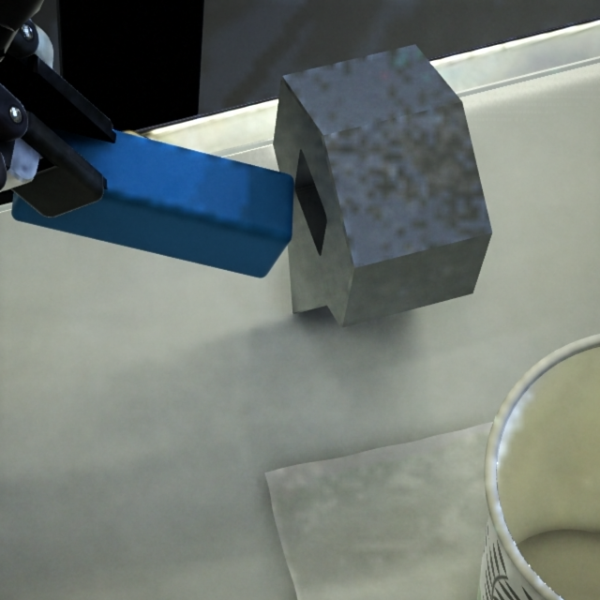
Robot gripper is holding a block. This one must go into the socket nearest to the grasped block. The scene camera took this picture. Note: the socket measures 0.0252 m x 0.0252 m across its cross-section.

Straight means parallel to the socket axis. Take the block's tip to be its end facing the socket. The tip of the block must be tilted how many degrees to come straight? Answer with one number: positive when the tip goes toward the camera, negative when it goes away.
+5.7°

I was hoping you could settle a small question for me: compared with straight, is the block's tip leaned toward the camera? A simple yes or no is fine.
No

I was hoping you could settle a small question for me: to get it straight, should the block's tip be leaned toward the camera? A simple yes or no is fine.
Yes

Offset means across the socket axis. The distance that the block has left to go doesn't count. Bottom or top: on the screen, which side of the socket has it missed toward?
bottom

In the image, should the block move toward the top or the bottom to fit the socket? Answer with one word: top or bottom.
top

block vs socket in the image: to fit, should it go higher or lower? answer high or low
high

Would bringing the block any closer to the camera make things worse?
Yes

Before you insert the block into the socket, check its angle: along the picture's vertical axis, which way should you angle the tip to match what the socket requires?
Up

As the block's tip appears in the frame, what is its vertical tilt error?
Tip tilted down
